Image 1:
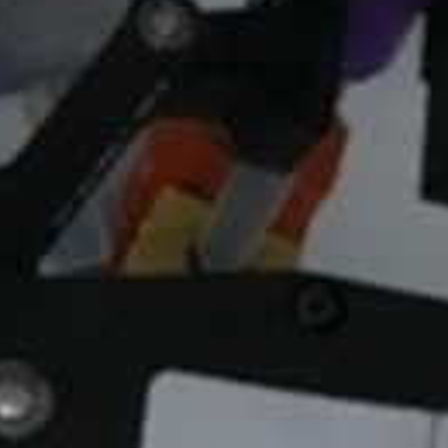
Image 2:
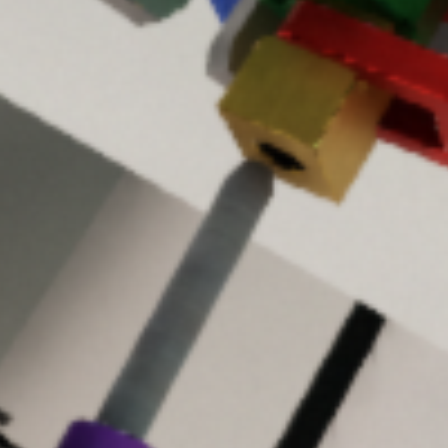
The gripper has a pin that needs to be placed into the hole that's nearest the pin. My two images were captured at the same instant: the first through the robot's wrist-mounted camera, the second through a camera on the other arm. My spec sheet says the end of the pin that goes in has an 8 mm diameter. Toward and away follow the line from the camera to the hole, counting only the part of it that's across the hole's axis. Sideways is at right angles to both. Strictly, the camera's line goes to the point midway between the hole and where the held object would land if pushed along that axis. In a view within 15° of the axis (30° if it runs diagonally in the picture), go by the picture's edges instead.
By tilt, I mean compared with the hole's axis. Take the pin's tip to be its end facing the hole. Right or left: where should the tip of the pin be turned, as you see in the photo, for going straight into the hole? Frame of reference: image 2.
right

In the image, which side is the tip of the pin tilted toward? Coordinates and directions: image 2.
Left

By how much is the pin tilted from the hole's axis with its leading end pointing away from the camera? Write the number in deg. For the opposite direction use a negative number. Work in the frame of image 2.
+2.5

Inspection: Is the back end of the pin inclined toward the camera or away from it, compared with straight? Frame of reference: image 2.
The back end is inclined 2.5° toward the camera.

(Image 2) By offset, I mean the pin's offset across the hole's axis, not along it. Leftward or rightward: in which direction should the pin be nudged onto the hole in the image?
Rightward

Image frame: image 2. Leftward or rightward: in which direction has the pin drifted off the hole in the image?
Leftward
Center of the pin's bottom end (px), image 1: (215, 262)
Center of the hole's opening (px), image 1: (217, 261)
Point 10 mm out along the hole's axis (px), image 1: (236, 231)
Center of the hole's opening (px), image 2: (280, 157)
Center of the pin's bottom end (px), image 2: (260, 165)
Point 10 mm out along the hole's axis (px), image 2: (251, 205)
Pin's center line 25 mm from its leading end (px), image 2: (194, 289)
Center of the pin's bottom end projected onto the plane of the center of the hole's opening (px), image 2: (268, 152)
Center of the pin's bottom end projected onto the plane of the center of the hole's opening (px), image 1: (210, 270)

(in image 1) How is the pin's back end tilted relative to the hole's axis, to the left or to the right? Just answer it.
Left
